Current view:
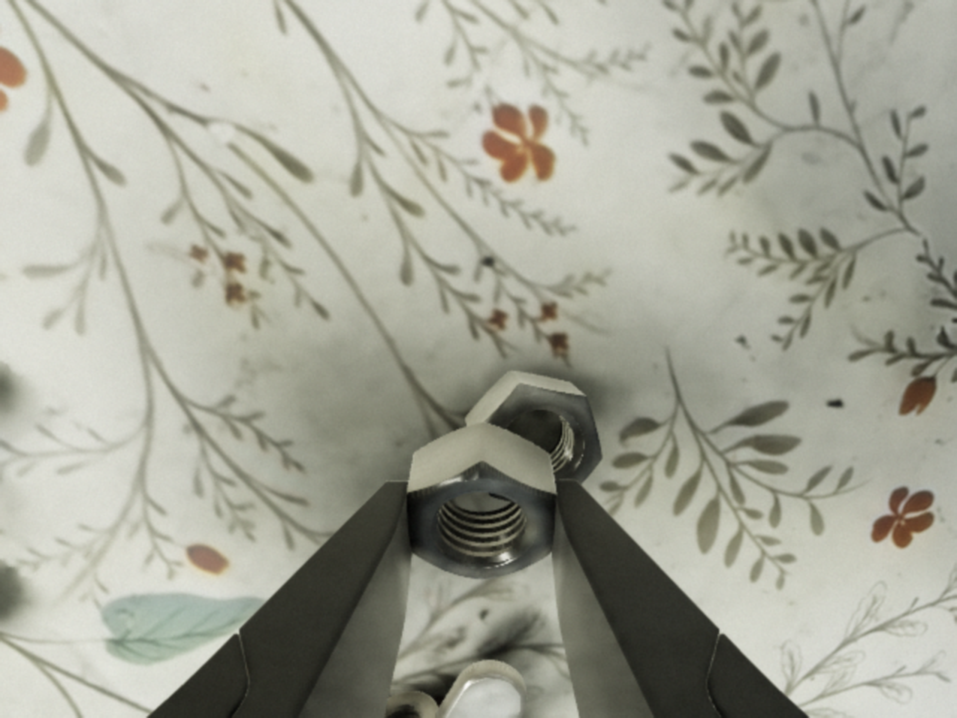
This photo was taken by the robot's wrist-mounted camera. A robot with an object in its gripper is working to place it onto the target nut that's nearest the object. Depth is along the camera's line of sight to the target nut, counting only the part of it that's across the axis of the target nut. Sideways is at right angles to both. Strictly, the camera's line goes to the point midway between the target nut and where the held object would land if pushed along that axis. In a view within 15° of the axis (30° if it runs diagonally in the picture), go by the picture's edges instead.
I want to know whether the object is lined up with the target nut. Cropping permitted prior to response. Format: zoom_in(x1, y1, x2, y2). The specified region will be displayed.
zoom_in(310, 210, 710, 610)
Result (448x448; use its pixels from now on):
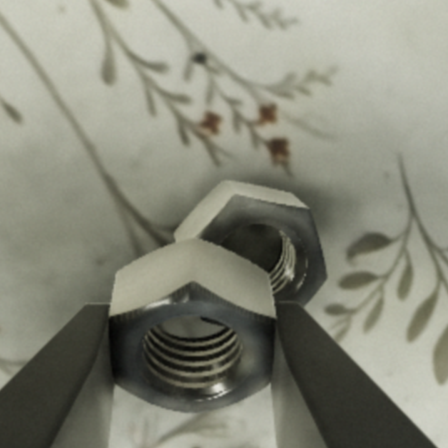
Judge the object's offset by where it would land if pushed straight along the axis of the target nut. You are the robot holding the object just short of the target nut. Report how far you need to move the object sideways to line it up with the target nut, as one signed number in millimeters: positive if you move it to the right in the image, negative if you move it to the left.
+11.6 mm
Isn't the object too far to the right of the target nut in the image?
No
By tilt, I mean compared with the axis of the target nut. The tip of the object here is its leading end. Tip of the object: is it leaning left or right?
Right.
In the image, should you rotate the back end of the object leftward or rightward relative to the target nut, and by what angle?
Rightward, 14°
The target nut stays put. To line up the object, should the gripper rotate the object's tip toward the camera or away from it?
Rotate the tip 12° away from the camera.
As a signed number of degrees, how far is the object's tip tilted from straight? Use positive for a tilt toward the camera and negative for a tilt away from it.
+12°
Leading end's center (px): (192, 299)
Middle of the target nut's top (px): (257, 268)
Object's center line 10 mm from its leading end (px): (192, 348)
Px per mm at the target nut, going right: 6.0
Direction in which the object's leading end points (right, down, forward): [0.01, -0.49, 0.87]
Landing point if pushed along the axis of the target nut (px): (188, 288)
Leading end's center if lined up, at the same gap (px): (263, 278)
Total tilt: 18°
